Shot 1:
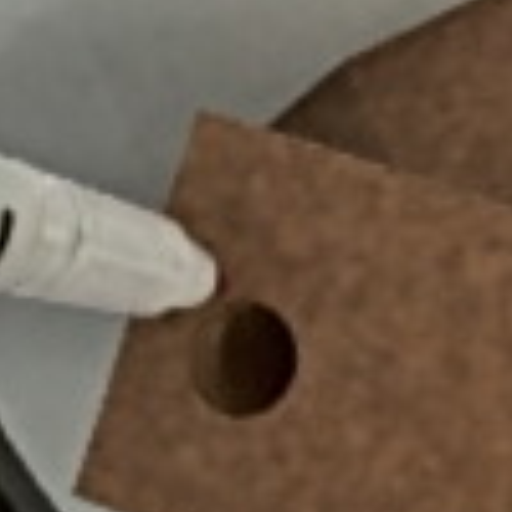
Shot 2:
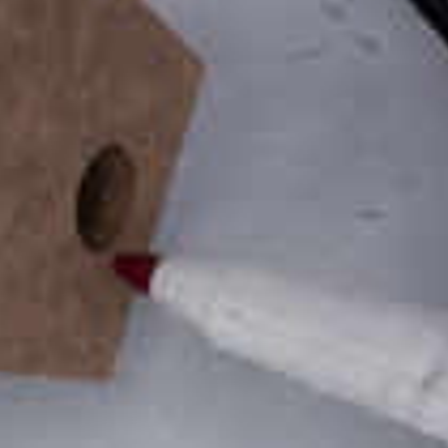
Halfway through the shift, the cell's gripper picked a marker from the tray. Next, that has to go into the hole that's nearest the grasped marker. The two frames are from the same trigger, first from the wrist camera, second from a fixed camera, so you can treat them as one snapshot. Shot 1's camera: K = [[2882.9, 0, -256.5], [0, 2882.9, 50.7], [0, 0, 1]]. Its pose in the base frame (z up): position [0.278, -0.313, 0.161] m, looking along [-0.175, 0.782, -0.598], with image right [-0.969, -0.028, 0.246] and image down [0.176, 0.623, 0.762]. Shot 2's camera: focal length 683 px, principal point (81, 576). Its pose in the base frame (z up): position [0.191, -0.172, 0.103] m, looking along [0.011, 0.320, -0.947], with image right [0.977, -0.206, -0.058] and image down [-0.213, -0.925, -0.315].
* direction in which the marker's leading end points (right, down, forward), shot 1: [0.54, 0.18, 0.82]
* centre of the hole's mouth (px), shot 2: (106, 200)
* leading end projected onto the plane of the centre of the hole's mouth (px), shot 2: (108, 260)
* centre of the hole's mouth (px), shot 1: (241, 358)
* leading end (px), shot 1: (221, 284)

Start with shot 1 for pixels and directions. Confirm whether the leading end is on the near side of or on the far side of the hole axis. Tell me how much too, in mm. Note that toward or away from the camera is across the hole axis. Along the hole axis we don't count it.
far side, 3 mm
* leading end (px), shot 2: (114, 262)
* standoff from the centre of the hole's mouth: 1 mm
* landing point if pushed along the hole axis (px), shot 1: (225, 285)

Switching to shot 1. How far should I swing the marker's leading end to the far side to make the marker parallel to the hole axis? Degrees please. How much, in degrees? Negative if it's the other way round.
-1
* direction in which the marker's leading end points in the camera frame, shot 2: [-0.76, -0.47, 0.44]
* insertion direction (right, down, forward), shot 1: [0.56, 0.17, 0.81]
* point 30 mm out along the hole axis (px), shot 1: (70, 325)
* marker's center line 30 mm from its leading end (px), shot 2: (384, 356)
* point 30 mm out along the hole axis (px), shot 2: (399, 282)
